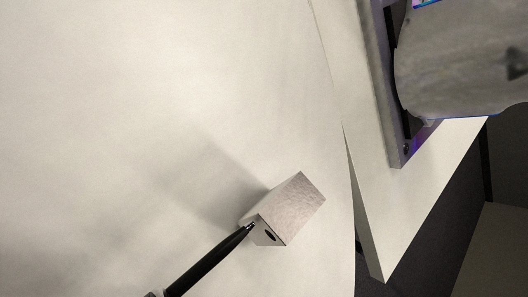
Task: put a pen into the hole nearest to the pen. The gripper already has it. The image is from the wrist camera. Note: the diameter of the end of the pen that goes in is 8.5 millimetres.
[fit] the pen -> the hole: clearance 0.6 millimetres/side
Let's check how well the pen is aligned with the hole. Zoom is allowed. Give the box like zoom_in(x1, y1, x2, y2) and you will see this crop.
zoom_in(210, 180, 310, 280)
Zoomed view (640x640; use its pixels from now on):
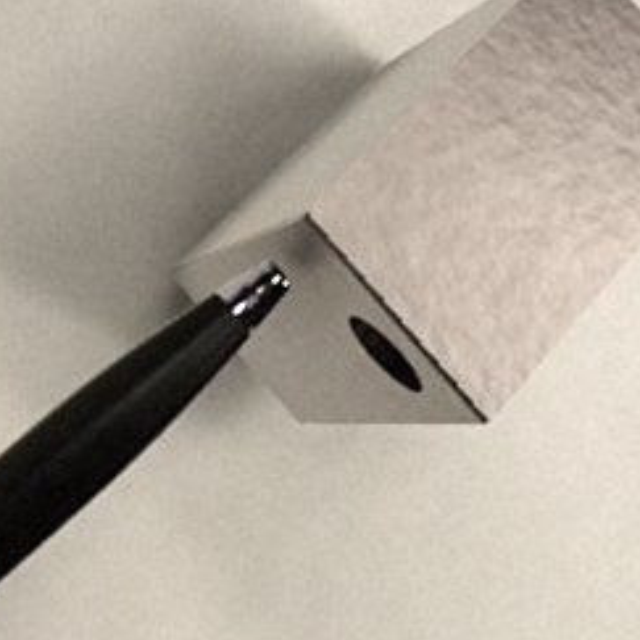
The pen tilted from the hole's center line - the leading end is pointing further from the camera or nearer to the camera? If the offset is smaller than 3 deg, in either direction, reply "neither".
Nearer
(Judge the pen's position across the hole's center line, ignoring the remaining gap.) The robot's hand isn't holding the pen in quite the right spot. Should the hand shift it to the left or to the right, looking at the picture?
It should shift it to the right.
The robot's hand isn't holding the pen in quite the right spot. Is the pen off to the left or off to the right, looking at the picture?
It's off to the left.
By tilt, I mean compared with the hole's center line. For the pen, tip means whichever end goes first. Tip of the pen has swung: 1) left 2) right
2
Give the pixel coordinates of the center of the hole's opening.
[385, 354]
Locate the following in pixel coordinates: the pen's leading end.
[279, 272]
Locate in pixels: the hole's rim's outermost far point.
[375, 362]
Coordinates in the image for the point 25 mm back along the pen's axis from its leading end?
[73, 453]
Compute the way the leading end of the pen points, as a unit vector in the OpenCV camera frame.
[0.75, -0.55, 0.37]
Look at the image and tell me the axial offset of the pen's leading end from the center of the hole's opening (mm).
1.5 mm
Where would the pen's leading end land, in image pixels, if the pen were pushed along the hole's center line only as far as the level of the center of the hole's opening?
[290, 262]
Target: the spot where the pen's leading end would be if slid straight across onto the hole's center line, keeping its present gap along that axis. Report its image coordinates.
[374, 365]
